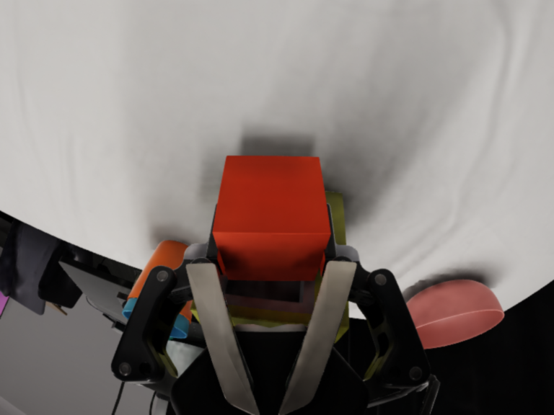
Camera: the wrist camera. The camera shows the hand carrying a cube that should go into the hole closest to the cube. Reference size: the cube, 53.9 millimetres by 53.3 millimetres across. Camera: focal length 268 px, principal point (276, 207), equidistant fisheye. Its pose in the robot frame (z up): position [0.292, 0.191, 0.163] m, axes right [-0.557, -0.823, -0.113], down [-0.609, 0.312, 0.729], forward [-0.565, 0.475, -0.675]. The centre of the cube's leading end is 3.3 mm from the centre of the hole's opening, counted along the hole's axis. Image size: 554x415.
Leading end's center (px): (271, 244)
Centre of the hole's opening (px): (263, 260)
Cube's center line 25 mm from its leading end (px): (271, 222)
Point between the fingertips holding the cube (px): (271, 208)
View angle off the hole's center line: 31°
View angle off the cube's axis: 31°
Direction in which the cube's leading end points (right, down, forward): [-0.02, 0.62, 0.78]
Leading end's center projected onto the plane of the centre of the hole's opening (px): (271, 247)
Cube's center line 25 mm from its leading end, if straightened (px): (272, 220)
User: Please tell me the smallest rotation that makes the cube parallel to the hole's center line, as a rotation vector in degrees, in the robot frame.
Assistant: [2, 3, 0]
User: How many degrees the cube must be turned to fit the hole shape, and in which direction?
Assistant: 6° clockwise
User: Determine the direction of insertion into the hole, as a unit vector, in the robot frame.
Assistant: [-0.81, 0.58, 0.00]
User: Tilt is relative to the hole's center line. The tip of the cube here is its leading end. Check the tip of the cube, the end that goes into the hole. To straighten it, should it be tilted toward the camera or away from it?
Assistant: Toward the camera
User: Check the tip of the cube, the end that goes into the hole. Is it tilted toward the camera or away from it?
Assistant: Away from it
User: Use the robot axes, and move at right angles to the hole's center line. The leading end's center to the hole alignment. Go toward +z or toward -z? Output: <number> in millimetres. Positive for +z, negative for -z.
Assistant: 11
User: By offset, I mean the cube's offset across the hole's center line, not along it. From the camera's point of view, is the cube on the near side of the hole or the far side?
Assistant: The far side.
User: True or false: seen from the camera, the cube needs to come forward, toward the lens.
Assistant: True
